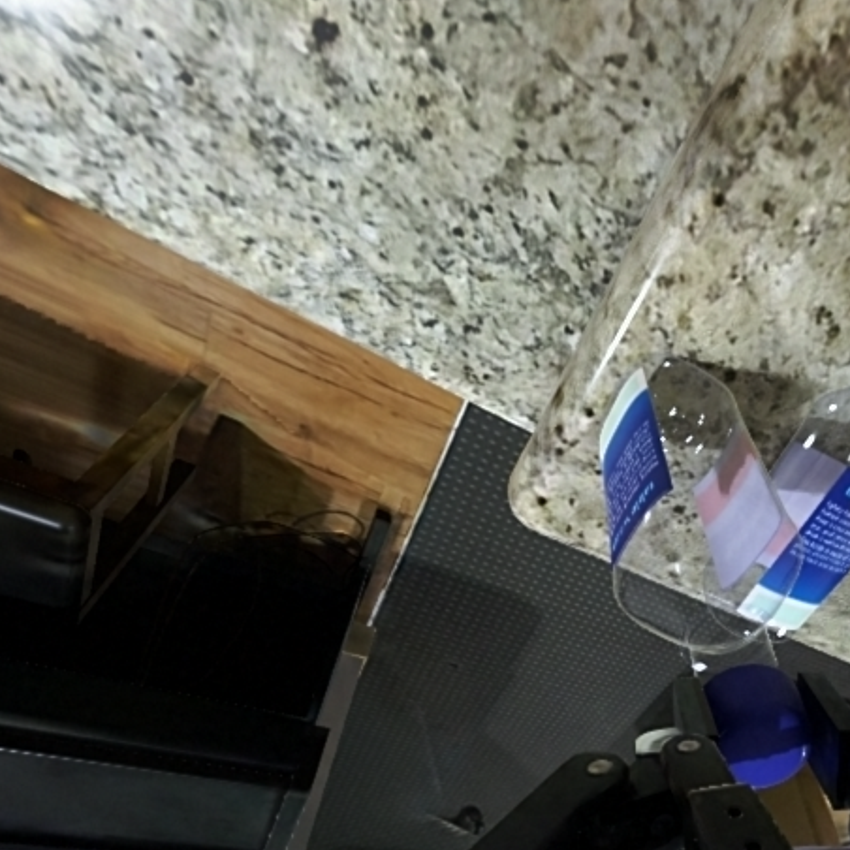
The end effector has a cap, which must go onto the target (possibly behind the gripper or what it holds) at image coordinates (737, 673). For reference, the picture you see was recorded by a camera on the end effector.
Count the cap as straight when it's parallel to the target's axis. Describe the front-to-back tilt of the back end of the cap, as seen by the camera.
Leaning toward the camera
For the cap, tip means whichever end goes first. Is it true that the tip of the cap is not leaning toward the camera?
Yes
